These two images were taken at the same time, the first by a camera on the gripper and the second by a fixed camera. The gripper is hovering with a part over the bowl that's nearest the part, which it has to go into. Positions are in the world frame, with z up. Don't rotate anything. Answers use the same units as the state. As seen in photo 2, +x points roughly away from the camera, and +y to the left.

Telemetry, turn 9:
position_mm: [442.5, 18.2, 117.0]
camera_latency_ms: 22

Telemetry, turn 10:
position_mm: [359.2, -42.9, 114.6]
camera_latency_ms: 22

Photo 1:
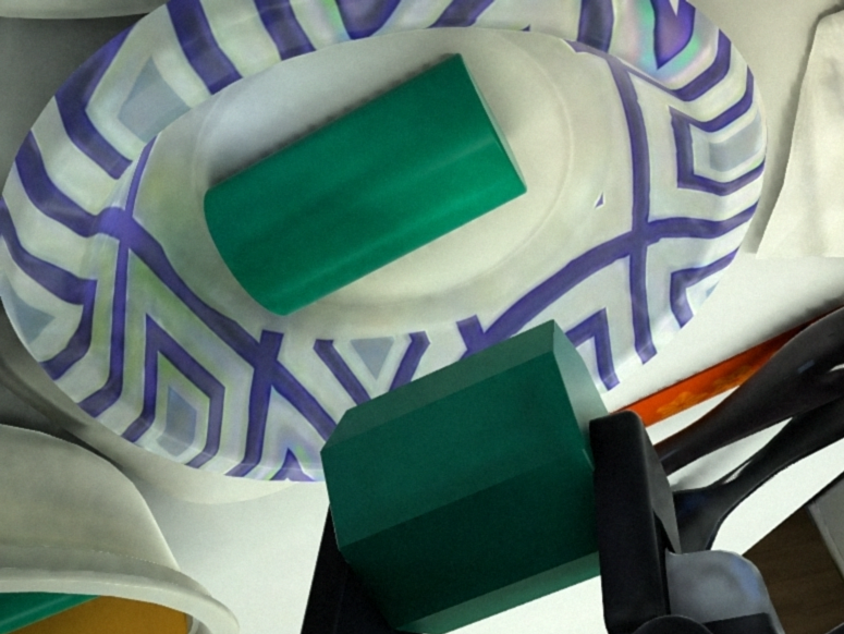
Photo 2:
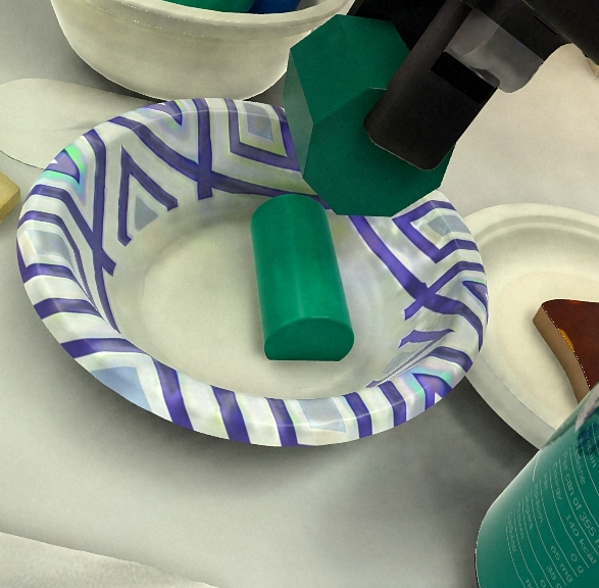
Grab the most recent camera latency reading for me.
22 ms
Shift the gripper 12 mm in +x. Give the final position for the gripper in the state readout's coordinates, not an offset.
[371.2, -42.9, 114.6]
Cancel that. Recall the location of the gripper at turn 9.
[442.5, 18.2, 117.0]
